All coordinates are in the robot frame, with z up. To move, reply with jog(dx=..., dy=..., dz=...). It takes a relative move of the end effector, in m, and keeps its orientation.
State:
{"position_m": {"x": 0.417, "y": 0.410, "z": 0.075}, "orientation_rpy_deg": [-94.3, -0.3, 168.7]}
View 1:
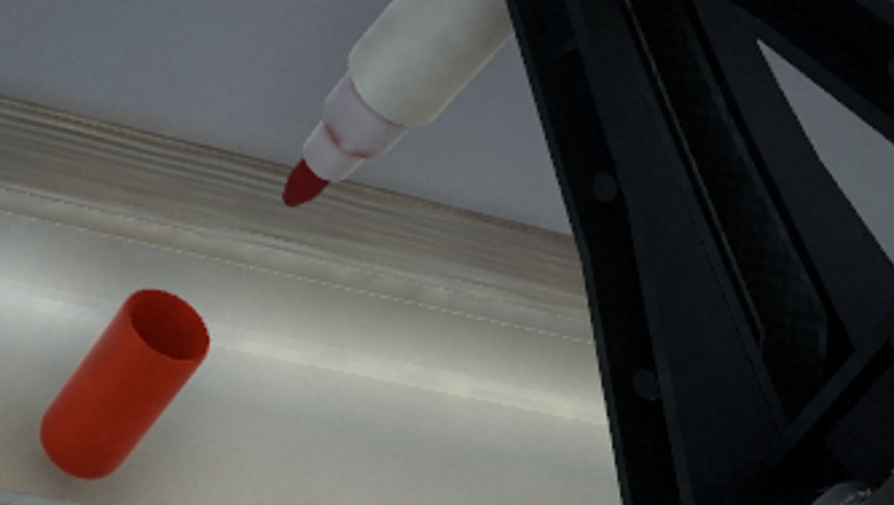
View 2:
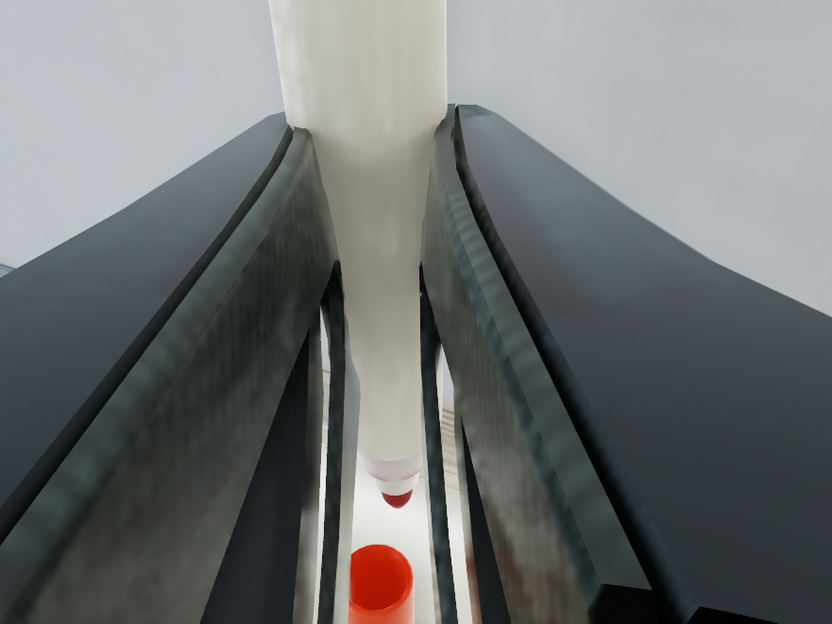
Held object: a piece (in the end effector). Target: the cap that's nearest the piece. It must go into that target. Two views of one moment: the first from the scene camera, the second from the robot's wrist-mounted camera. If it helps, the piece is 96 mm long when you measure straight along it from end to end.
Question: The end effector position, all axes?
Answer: {"x": 0.417, "y": 0.410, "z": 0.075}
